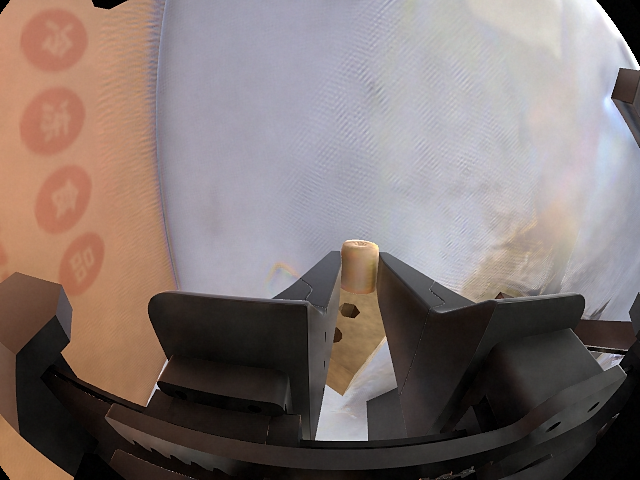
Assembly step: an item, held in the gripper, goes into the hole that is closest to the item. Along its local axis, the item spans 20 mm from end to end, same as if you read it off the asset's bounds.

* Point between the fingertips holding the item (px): [357, 263]
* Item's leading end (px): [356, 287]
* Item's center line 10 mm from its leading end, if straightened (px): [363, 268]
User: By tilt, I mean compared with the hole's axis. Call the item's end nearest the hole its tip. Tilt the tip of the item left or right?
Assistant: Left
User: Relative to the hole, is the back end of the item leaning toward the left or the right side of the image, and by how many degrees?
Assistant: Toward the left side, 12 degrees
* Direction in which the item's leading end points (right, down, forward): [-0.01, 0.93, 0.36]
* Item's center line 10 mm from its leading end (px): [358, 265]
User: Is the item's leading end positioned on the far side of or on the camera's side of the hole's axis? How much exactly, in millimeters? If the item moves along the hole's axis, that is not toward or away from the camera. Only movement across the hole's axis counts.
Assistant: 1 mm to the camera's side
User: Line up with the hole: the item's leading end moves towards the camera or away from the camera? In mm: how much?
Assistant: 1 mm away
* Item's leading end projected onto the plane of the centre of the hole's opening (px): [338, 338]
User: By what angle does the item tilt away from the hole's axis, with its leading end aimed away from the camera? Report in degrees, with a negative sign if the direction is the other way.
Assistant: -7
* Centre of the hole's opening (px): [326, 331]
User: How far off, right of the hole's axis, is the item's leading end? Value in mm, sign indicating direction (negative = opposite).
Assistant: 7
